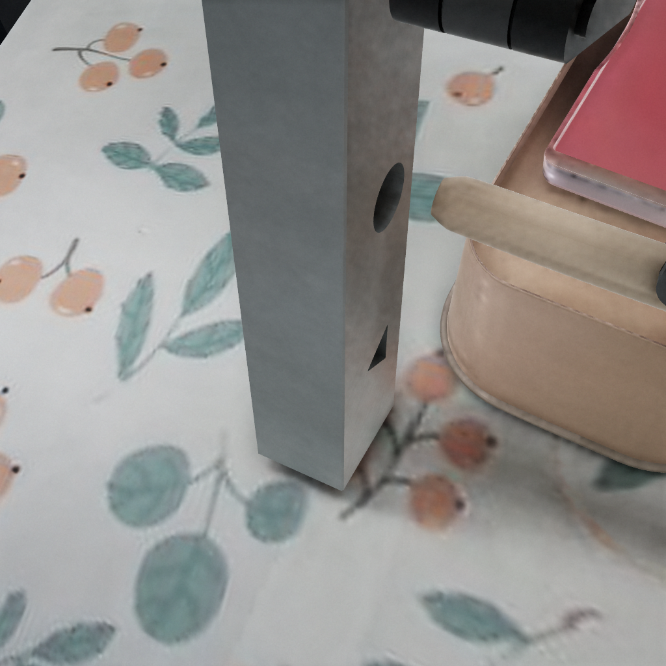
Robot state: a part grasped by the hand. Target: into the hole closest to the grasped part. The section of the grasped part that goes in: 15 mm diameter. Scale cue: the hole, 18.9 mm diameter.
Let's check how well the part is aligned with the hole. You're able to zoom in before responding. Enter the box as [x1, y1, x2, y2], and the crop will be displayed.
[270, 0, 640, 370]
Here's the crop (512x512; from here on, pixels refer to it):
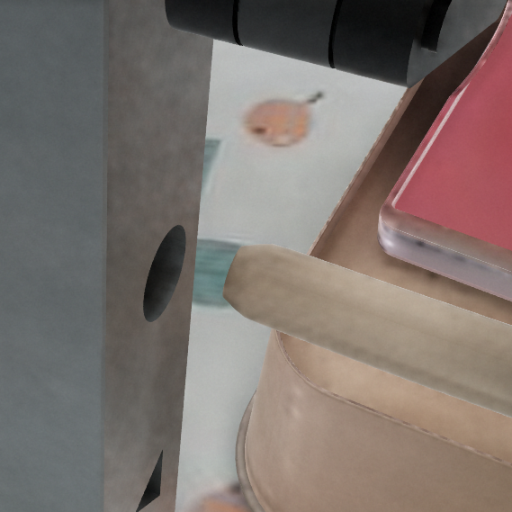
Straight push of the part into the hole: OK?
No. Swing the part's back end 5° toward the viewer, pivoting on its leading end. Shift the part 4 mm toward the bottom of the picture and 2 mm toward the viewer. Then slide it straight in.
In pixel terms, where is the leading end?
(233, 271)
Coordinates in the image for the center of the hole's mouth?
(165, 273)
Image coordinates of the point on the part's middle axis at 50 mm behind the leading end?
(498, 365)
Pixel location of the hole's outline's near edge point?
(149, 269)
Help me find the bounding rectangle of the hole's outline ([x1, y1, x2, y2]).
[143, 225, 185, 322]
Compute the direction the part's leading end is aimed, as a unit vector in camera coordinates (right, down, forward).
[-0.90, -0.37, 0.23]
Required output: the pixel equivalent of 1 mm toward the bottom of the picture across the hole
5.4
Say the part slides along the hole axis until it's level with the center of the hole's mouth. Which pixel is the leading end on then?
(174, 253)
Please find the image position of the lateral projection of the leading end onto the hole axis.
(223, 292)
